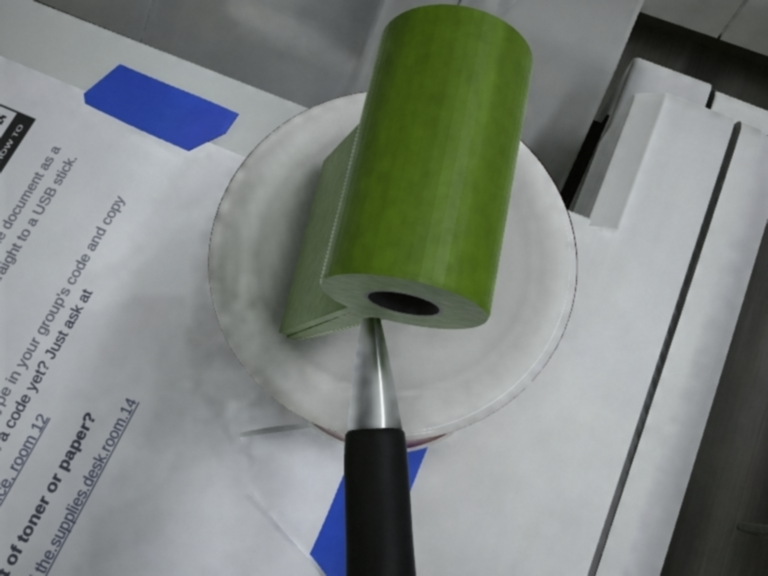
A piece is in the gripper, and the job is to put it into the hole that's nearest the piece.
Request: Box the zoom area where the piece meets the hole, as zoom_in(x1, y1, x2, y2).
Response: zoom_in(210, 260, 490, 540)
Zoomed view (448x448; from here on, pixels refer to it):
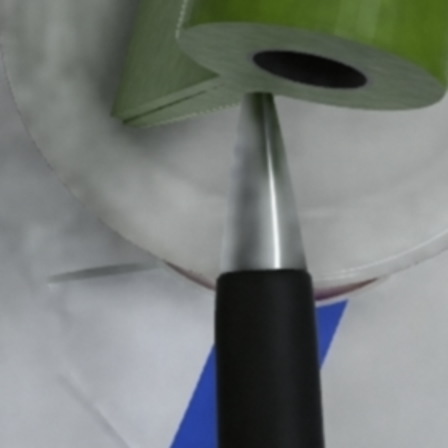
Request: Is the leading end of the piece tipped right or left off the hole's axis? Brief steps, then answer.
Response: Leading end at [257, 95]
30 mm back along its center line: [268, 383]
If it were straight, that would be at [194, 377]
The difference has a component of 73.6 px right
At about 9.87 px/mm, that's 73.6 / 9.87 = 7.5 mm
Its tail end leans asin(7.5 / 30) = 14° that way, so its leading end points left
Answer: left
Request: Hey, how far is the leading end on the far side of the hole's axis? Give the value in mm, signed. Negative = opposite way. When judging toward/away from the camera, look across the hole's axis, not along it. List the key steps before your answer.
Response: Leading end at [257, 95], hole at [309, 70]
Gap along the axis ≈ 1.5 mm
Pushed straight in, it lands at [260, 82]
Its miss has a component of 21.9 px farther from the camera
Scale that way ≈ 2.35 px/mm
Offset = 21.9 / 2.35 = 9.3 mm
Answer: 9.3
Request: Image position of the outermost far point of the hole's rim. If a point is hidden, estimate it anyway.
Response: [305, 84]
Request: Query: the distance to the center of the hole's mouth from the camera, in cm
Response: 10.8 cm
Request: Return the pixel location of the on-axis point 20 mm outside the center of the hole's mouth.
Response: [268, 267]
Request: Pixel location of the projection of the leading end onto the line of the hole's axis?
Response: [306, 84]
